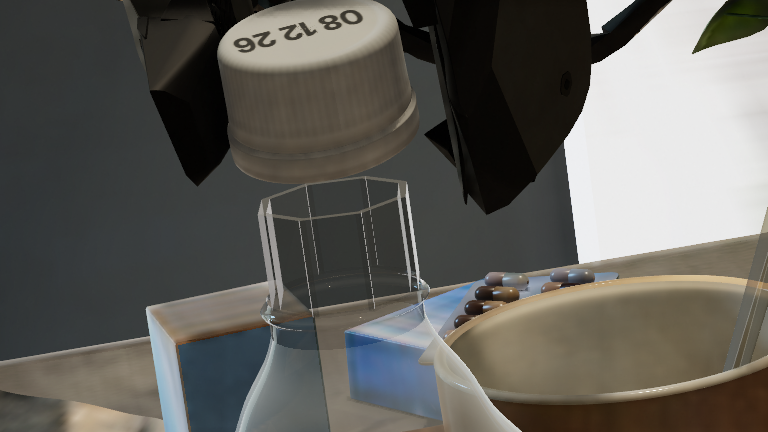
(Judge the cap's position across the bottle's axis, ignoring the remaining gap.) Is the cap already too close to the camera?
No

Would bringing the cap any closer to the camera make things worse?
No

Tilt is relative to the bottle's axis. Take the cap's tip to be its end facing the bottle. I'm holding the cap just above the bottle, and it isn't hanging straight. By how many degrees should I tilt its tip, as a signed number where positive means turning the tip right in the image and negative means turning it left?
-2.4°

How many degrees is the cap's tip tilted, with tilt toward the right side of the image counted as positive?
2.4°

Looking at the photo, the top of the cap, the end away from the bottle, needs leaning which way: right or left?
right

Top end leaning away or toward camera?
toward

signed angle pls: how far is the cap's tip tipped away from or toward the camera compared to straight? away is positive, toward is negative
+11.1°
